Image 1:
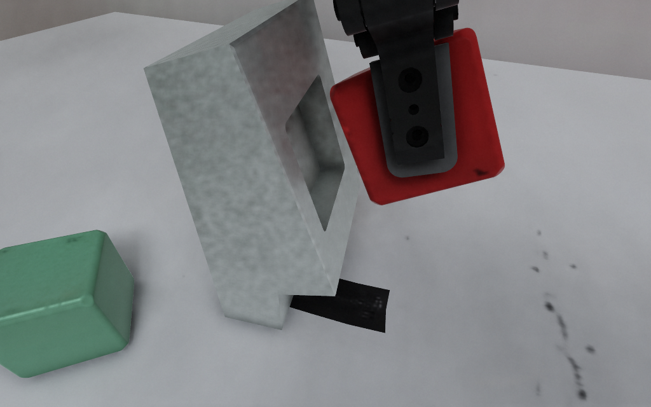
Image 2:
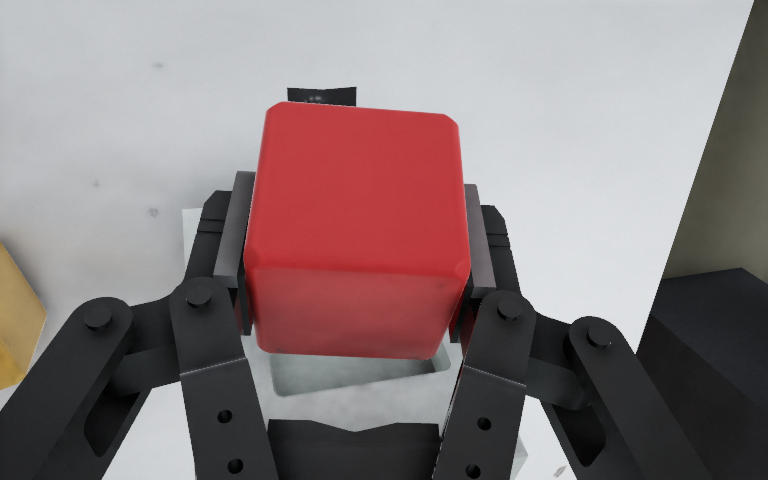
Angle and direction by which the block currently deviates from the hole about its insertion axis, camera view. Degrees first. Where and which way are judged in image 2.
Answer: 13° clockwise
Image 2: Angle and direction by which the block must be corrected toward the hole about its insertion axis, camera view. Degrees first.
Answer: 13° counterclockwise
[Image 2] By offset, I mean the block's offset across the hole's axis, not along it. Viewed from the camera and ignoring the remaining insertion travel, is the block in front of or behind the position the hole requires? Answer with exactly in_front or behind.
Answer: in_front
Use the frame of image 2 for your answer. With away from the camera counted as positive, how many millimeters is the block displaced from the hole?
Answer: -4.0 mm
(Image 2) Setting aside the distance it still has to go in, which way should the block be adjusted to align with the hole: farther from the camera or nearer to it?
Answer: Farther
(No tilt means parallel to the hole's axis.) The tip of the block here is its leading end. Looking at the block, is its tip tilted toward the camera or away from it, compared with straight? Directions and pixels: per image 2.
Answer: away
